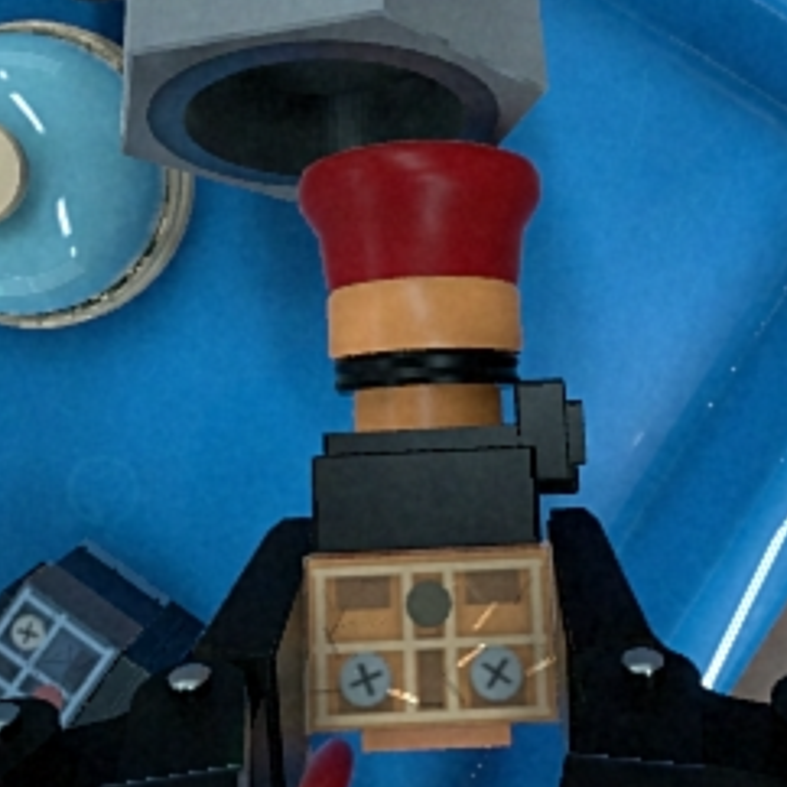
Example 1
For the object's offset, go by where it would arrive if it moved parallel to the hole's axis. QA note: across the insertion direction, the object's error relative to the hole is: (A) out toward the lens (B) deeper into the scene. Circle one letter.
B
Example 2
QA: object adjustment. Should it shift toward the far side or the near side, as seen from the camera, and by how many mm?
Near side, 5.8 mm
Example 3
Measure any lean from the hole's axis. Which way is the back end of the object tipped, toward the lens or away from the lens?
Away from the lens
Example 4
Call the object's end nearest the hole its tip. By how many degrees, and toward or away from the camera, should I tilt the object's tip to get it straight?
6 degrees, away from the camera.
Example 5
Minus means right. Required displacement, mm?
14.0 mm
